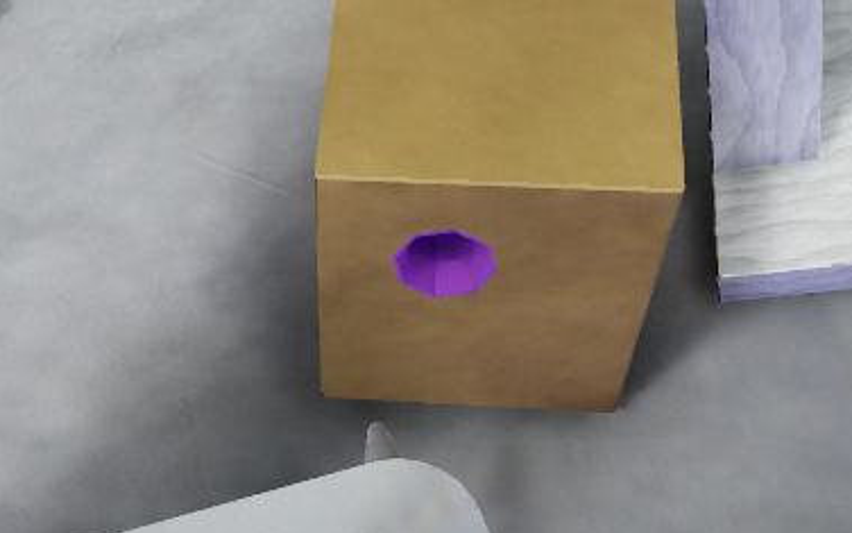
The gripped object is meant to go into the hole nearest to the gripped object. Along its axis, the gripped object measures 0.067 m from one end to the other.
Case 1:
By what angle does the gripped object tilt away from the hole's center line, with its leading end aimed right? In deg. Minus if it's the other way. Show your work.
Leading end at (376, 425)
10 mm back along its center line: (384, 473)
If it were straight, that would be at (372, 475)
The difference has a component of 12.4 px right
At about 6.06 px/mm, that's 12.4 / 6.06 = 2.0 mm
Its back end leans asin(2.0 / 10) = 12° that way, so its leading end points left
Answer: -12
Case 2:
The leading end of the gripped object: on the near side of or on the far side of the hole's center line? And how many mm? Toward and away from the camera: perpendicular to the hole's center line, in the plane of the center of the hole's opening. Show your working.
Leading end at (376, 425), hole at (444, 264)
Gap along the axis ≈ 27.4 mm
Pushed straight in, it lands at (386, 297)
Its miss has a component of 35.2 px to the far side
Scale that way ≈ 3.71 px/mm
Offset = 35.2 / 3.71 = 9.5 mm
Answer: Far side, 9.5 mm
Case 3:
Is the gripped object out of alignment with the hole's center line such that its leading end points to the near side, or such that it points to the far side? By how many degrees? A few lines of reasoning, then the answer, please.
Leading end at (376, 425)
10 mm back along its center line: (384, 473)
If it were straight, that would be at (372, 475)
The difference has a component of 1.5 px to the near side
At about 3.15 px/mm, that's 1.5 / 3.15 = 0.5 mm
Its back end leans asin(0.5 / 10) = 3° that way, so its leading end points to the far side
Answer: Far side, 3°
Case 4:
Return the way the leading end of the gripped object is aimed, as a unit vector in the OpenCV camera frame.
[-0.09, -0.85, 0.52]
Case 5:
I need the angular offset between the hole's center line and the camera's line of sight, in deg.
50°
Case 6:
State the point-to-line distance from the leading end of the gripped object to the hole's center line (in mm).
13.6 mm
